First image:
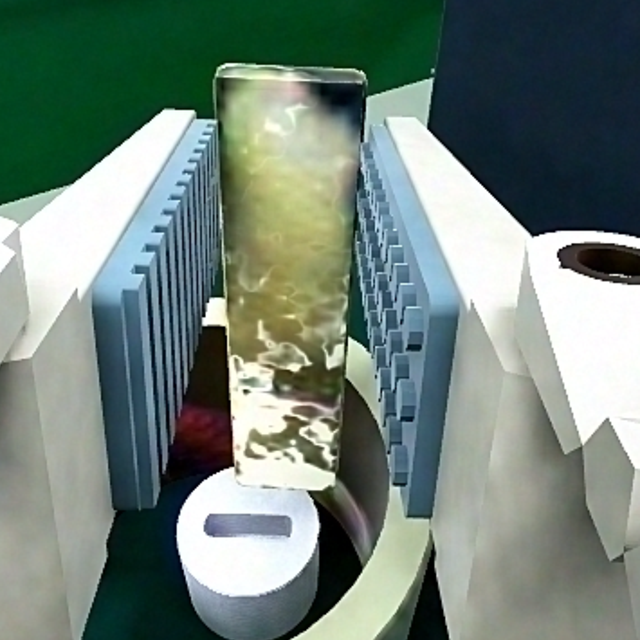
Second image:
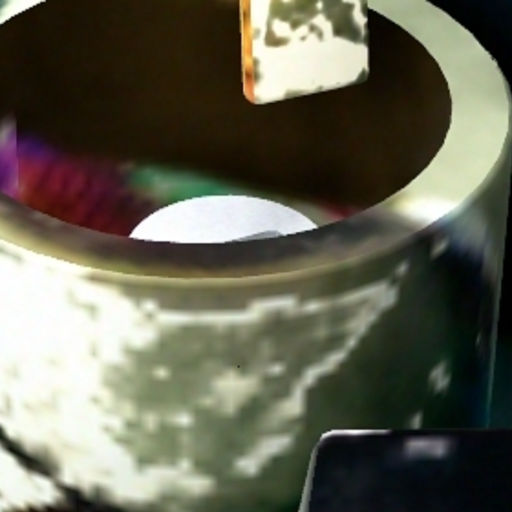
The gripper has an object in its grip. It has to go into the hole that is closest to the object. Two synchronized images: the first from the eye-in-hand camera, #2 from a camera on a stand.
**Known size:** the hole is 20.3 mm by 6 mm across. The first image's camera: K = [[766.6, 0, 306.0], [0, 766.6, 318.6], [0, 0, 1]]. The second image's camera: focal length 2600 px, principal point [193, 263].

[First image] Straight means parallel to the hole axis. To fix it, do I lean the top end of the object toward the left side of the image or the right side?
Left side

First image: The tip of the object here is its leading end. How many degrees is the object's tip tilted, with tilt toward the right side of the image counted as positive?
-2°

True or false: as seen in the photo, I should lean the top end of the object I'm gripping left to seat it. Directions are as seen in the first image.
True

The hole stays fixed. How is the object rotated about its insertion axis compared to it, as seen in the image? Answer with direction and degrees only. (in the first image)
clockwise 2 degrees

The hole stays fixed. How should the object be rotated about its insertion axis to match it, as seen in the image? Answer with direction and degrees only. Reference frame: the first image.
counterclockwise 2 degrees

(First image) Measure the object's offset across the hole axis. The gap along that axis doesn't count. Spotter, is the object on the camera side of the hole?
Yes

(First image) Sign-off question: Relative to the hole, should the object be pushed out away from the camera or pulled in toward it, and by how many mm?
Out away from the camera, 8 mm

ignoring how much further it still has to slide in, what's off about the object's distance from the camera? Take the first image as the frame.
it's too close

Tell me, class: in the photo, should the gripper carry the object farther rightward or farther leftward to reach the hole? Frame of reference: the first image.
It should carry it farther leftward.

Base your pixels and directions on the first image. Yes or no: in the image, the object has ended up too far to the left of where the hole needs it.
No

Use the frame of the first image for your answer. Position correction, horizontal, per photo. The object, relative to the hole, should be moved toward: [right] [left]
Left

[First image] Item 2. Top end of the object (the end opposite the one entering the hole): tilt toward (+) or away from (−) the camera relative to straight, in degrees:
-8°

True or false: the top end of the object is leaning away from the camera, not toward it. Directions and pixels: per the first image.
True

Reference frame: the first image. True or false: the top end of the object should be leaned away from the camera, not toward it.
False
